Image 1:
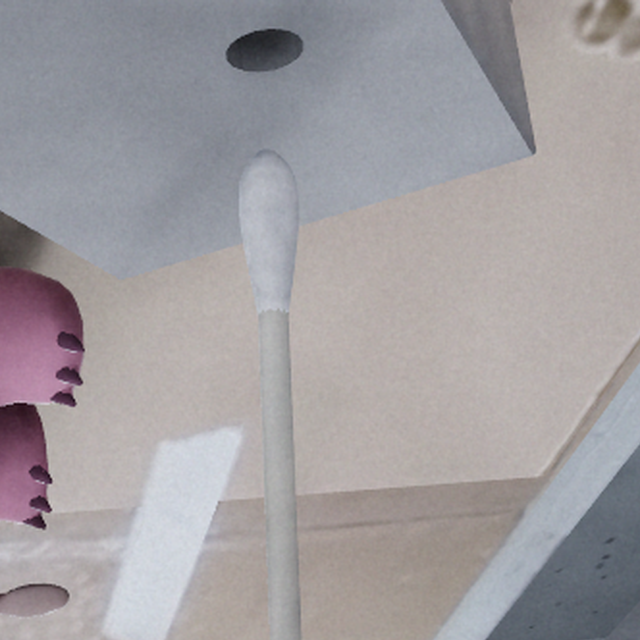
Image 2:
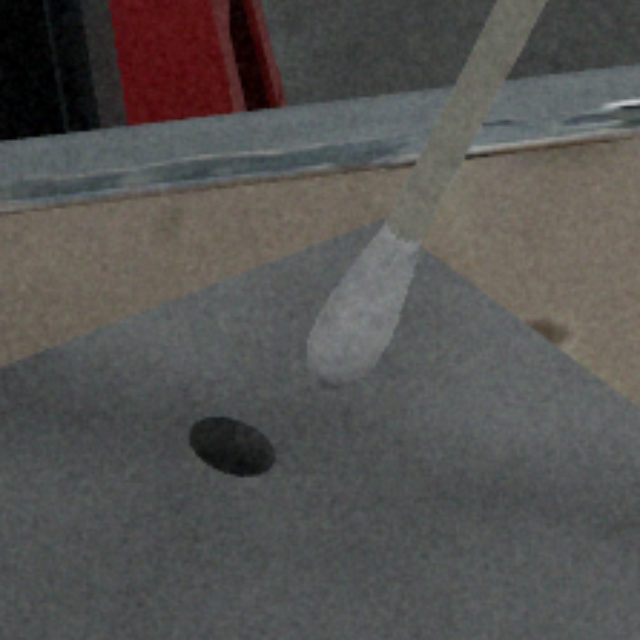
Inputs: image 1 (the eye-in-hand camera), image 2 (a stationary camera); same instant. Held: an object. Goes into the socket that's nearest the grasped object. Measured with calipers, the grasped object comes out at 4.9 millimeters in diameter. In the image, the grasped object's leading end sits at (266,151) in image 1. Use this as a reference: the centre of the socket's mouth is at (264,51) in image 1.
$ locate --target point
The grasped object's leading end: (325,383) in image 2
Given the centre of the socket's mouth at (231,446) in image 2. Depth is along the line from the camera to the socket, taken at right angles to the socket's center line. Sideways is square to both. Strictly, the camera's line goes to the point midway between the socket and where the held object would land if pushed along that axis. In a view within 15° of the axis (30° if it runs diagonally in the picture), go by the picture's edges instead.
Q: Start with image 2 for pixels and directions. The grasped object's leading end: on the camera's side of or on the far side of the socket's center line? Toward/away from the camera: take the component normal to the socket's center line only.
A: Far side
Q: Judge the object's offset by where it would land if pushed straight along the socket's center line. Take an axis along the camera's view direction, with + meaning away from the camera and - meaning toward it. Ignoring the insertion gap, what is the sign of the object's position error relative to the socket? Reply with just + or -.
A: +
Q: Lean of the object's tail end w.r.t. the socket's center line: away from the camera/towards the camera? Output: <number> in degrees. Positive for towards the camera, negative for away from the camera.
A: +5
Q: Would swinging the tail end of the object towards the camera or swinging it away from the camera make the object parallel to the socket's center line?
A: Away
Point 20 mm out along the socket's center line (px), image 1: (299,291)
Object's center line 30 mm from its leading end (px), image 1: (281,511)
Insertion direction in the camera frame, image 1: [-0.14, -0.98, 0.17]
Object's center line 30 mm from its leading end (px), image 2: (511,20)
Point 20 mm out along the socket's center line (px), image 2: (326,209)
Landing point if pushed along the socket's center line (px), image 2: (297,449)
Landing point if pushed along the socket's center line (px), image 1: (257,83)
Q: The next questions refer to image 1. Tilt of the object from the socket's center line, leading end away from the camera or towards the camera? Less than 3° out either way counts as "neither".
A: neither
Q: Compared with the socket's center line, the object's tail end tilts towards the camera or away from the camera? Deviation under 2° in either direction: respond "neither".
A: neither
